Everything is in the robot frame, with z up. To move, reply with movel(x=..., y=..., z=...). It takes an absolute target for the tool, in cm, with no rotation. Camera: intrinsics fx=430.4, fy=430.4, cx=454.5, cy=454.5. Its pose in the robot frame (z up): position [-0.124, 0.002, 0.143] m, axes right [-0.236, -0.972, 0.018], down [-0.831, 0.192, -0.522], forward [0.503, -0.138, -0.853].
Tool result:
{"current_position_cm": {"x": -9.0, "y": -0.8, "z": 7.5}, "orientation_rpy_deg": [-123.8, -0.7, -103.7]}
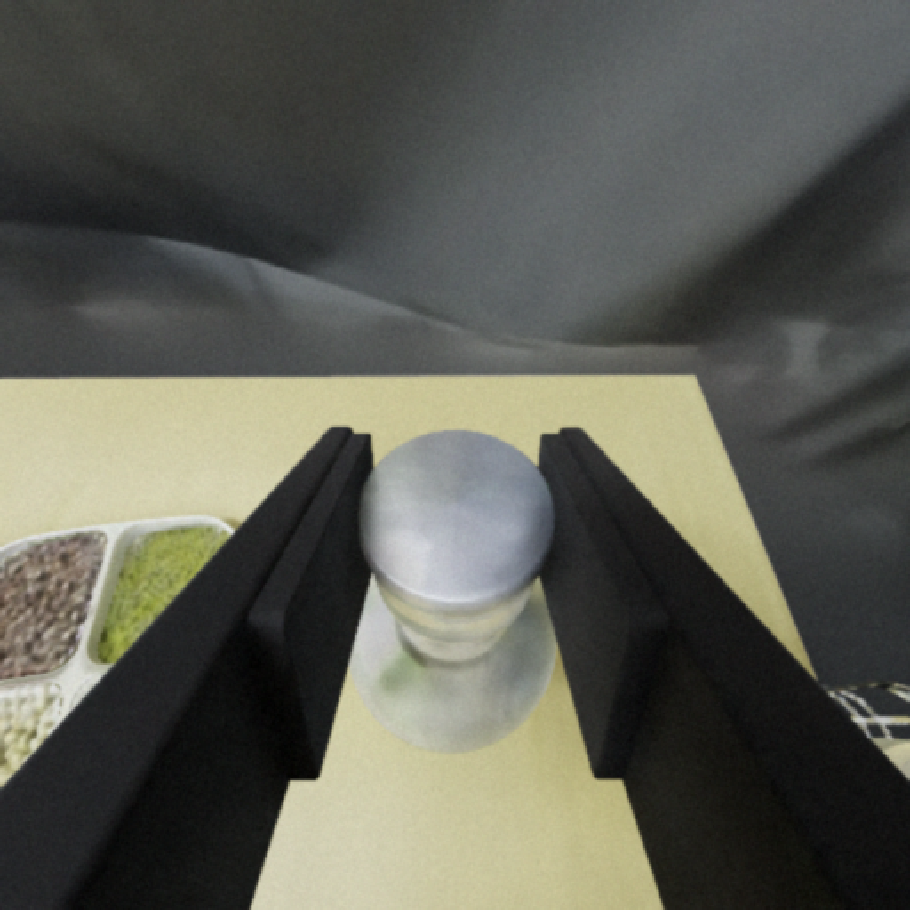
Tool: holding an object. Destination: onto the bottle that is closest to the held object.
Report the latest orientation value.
[-123.8, -0.7, -103.7]
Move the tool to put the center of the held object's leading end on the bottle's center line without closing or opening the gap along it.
movel(x=-9.0, y=-0.8, z=7.5)
